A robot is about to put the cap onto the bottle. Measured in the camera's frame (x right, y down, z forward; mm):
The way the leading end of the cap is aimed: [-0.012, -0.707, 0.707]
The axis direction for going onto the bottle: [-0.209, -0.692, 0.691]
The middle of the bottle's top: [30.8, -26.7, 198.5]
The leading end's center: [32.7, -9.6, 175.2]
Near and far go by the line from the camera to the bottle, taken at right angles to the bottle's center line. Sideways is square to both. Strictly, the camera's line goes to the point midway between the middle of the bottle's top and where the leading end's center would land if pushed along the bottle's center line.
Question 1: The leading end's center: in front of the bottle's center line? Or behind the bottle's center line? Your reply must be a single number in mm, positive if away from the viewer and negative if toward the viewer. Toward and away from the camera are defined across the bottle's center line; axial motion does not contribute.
-5.8

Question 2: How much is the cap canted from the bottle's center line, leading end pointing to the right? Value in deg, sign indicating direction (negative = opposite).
+10

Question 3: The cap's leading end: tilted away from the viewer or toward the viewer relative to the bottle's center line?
Away

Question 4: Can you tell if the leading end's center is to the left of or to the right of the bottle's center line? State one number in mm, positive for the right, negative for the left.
-1.7
